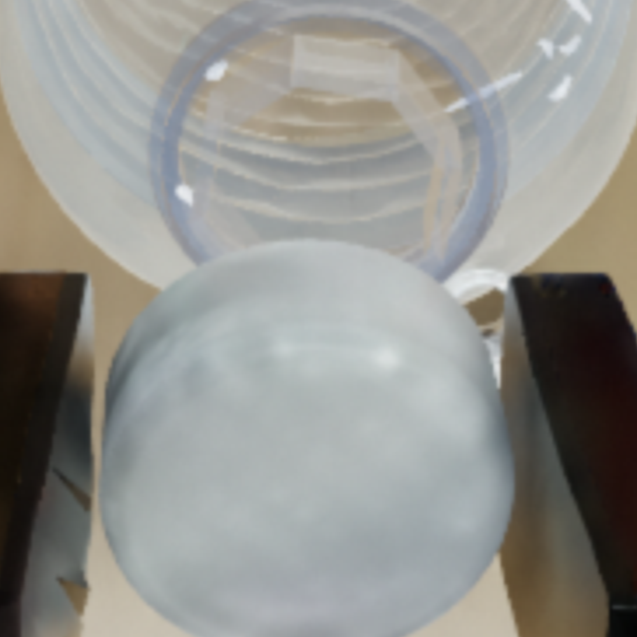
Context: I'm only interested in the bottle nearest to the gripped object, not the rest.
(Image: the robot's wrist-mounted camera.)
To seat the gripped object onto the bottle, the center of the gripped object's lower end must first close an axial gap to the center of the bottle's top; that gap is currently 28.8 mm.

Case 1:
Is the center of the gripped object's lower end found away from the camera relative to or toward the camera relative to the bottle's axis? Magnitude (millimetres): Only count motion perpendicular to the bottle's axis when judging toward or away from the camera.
Away, 2.4 mm

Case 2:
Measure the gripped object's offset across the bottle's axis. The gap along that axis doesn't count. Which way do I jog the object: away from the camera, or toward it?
toward

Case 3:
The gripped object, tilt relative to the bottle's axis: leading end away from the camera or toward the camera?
Toward

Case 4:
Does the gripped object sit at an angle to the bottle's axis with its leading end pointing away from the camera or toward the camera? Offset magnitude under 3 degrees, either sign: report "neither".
Toward

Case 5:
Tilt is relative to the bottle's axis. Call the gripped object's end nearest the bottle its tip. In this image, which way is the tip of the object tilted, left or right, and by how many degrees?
Left, 2.7 degrees
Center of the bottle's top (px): (324,198)
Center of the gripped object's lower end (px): (302,408)
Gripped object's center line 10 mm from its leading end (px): (306,506)
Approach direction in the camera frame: [-0.03, -0.38, 0.92]
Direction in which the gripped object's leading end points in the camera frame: [-0.07, -0.50, 0.86]
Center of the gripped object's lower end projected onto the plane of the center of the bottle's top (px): (309,225)
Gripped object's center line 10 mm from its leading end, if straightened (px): (299,488)
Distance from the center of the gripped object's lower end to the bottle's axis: 2.6 mm
